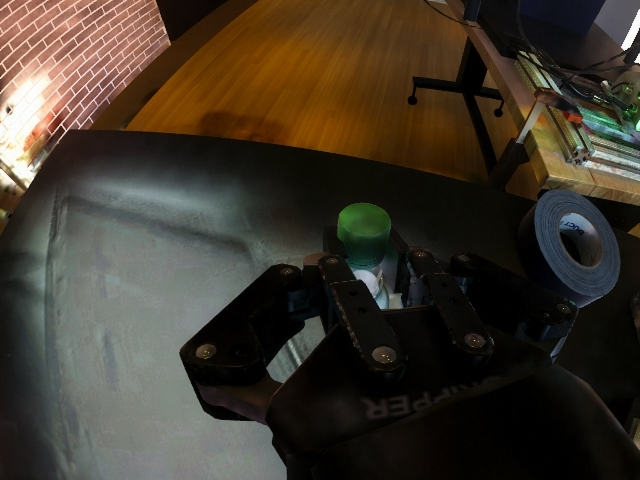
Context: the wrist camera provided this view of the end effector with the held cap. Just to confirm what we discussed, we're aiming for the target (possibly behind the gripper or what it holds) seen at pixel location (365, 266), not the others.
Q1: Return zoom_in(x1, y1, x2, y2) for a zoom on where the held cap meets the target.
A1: zoom_in(320, 210, 420, 310)
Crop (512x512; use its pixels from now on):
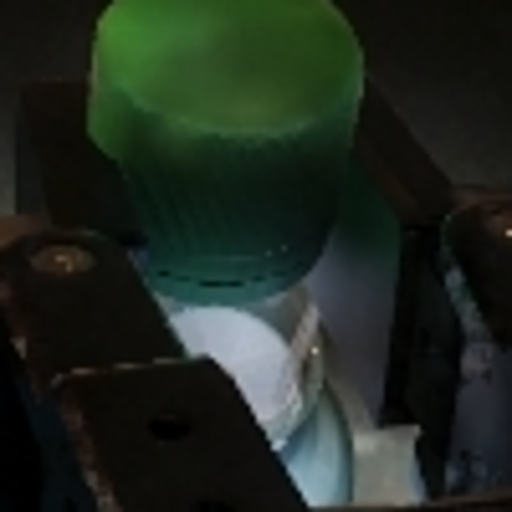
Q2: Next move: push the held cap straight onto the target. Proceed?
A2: Not yet. Swing the held cap's upper end 17° nearer to the camera, pivoting on its leading end. Move the held cap 4.3 mm to the right. Then guide it straight on.
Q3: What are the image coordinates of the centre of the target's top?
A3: [234, 291]
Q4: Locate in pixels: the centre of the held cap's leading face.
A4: [207, 212]
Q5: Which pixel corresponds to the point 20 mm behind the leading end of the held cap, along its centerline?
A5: [228, 66]
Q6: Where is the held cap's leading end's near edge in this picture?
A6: [188, 306]
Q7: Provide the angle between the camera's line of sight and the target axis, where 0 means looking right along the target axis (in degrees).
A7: 24°
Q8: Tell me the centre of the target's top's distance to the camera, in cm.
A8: 18.0 cm
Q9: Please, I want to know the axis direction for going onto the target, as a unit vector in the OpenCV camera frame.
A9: [0.05, 0.47, 0.88]
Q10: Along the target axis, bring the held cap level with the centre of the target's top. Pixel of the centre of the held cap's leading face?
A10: [196, 287]
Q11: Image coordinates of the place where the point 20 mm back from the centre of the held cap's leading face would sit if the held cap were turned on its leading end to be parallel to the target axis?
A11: [222, 115]
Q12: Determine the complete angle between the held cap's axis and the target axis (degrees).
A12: 17°
